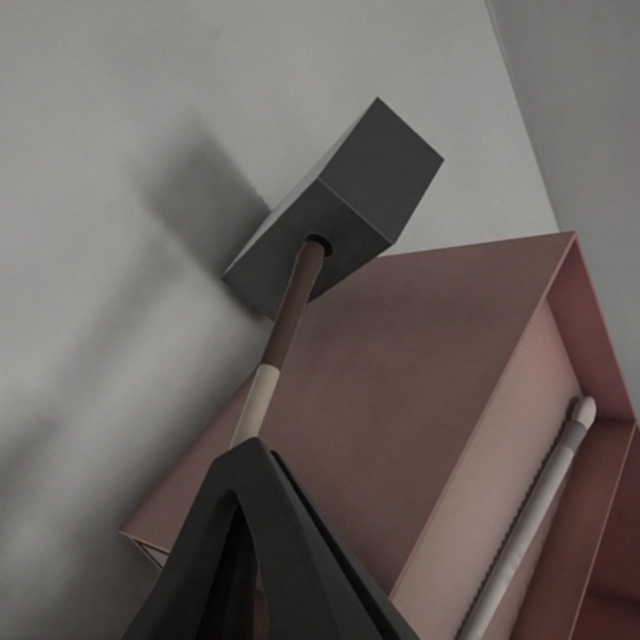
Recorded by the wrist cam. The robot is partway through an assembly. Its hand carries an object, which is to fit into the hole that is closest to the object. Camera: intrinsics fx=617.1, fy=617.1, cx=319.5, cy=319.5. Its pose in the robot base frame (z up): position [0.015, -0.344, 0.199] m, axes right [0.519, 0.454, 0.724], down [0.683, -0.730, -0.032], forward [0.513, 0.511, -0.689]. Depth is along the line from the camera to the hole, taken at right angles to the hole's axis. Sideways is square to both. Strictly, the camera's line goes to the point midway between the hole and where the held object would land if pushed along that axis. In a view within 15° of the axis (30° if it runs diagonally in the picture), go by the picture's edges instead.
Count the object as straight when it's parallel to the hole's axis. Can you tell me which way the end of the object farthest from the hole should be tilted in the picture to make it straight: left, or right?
Left

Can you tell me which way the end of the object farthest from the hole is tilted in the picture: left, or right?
Right

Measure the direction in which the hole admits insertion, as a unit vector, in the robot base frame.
[0.00, 1.00, 0.00]

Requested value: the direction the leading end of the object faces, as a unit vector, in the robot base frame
[-0.14, 0.98, -0.15]

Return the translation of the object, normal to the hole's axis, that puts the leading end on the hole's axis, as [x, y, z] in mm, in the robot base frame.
[2.4, 0.0, -2.1]

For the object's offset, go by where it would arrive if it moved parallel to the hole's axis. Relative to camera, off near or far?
Near

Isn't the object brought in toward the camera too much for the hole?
Yes

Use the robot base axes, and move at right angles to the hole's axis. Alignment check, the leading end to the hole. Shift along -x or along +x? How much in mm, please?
+x, 2 mm
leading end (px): [314, 248]
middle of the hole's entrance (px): [319, 245]
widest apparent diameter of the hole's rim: 31 px
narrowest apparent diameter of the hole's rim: 19 px
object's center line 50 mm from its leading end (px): [264, 384]
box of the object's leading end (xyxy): [303, 240, 324, 256]
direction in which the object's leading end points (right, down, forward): [0.27, -0.80, 0.53]
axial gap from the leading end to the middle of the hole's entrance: 4 mm
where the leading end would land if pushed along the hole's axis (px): [320, 239]
